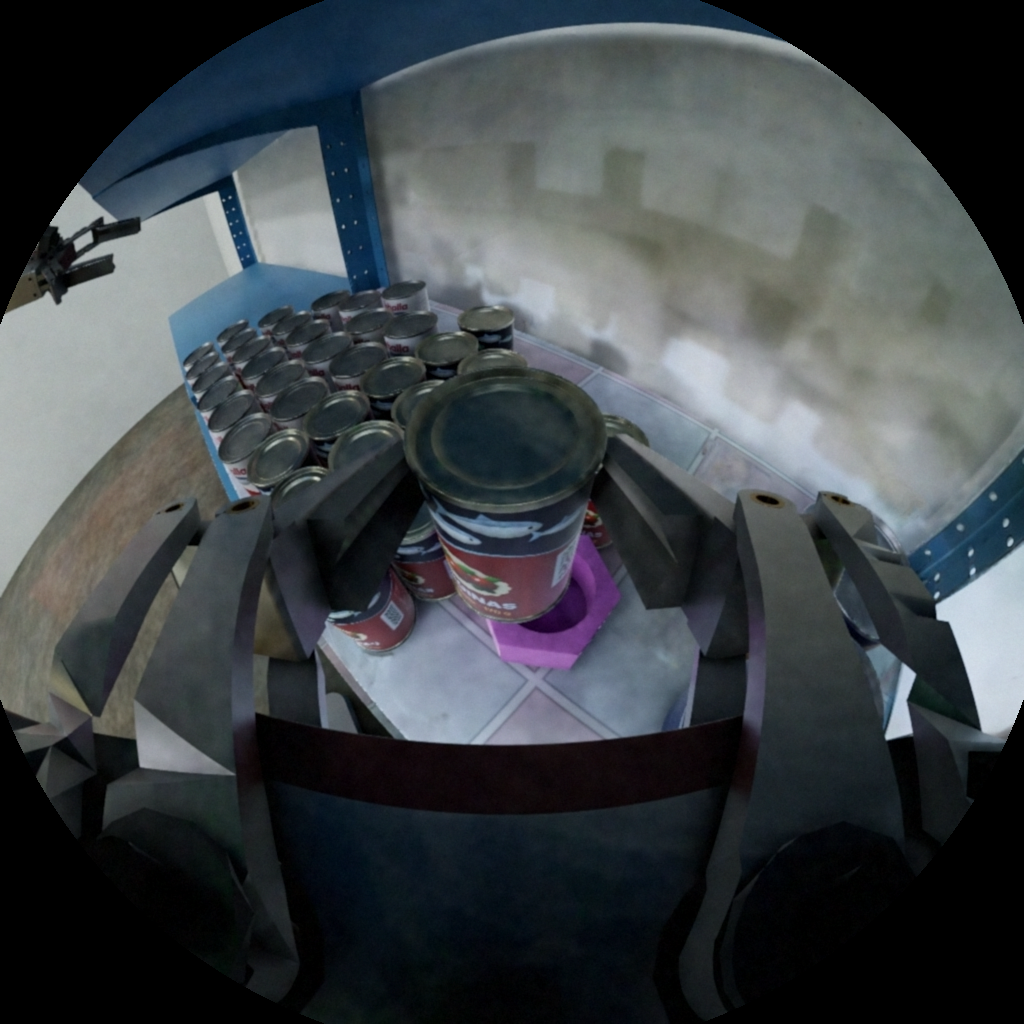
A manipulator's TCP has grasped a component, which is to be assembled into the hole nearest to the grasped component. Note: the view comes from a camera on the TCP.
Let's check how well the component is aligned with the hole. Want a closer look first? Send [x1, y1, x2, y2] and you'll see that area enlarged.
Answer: [310, 350, 670, 710]
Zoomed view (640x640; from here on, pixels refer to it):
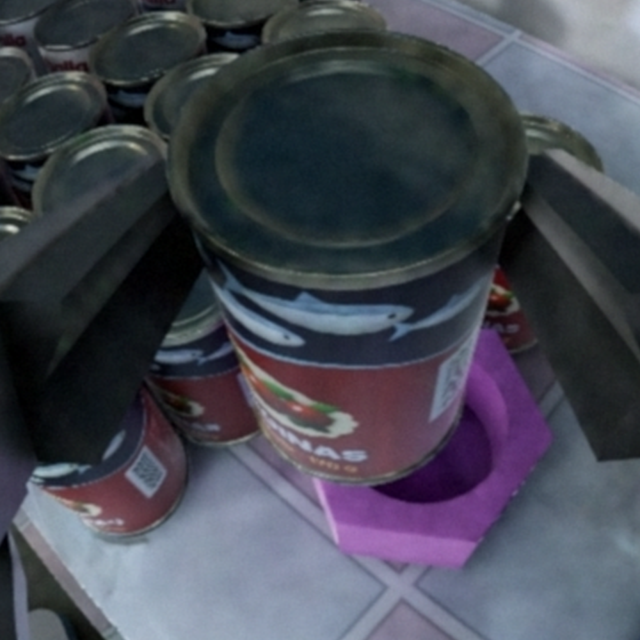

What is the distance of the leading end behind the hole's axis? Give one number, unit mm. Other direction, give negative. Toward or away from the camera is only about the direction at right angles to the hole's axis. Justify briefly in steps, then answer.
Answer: Leading end at [357, 384], hole at [422, 420]
Gap along the axis ≈ 49.1 mm
Pushed straight in, it lands at [360, 450]
Its miss has a component of 35.3 px toward the viewer
Scale that way ≈ 2.83 px/mm
Offset = 35.3 / 2.83 = 12.5 mm
Final answer: -12.5

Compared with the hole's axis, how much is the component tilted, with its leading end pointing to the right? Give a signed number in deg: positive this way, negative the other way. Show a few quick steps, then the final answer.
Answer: Leading end at [357, 384]
50 mm back along its center line: [352, 272]
If it were straight, that would be at [354, 270]
The difference has a component of 0.9 px to the left
At about 5.15 px/mm, that's 0.9 / 5.15 = 0.2 mm
Its back end leans asin(0.2 / 50) = 0° that way
Final answer: 0

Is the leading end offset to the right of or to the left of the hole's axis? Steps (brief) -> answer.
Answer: Leading end at [357, 384], hole at [422, 420]
Gap along the axis ≈ 49.1 mm
Pushed straight in, it lands at [360, 450]
Its miss has a component of 59.2 px to the left
Scale that way ≈ 3.06 px/mm
Offset = 59.2 / 3.06 = 19.3 mm
Final answer: left

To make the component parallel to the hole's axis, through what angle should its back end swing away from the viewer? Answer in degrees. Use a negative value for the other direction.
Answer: +1

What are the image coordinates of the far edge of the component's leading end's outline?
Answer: [367, 295]

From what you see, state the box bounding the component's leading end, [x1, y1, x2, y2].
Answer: [252, 295, 464, 486]

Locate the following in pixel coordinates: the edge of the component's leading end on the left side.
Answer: [253, 375]

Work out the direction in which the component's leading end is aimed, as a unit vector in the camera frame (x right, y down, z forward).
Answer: [0.02, 0.56, 0.83]

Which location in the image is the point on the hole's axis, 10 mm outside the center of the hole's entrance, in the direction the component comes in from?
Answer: [424, 408]

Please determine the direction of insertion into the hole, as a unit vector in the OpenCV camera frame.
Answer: [0.01, 0.56, 0.83]
